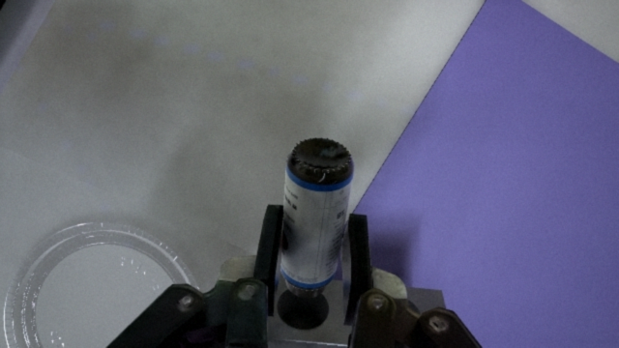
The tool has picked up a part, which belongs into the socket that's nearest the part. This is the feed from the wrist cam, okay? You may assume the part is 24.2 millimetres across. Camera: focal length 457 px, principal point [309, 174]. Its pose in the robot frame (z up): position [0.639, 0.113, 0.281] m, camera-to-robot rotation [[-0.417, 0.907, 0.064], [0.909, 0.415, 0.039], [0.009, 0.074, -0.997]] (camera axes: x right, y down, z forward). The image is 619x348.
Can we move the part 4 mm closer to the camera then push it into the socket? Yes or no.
No. That move goes the wrong way. Move the part 4 mm farther from the camera. Then guide it straight in.
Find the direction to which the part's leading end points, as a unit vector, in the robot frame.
[0.78, 0.27, -0.57]
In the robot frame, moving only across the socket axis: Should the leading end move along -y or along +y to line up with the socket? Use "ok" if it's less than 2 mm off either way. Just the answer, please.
ok
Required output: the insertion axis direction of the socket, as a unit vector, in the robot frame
[0.80, 0.27, -0.54]
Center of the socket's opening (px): [303, 306]
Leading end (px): [306, 280]
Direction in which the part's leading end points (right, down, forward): [-0.08, 0.78, 0.63]
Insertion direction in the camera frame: [-0.09, 0.80, 0.60]
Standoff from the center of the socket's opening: 23 mm
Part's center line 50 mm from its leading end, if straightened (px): [317, 194]
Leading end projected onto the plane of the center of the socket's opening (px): [302, 313]
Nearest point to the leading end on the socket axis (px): [307, 274]
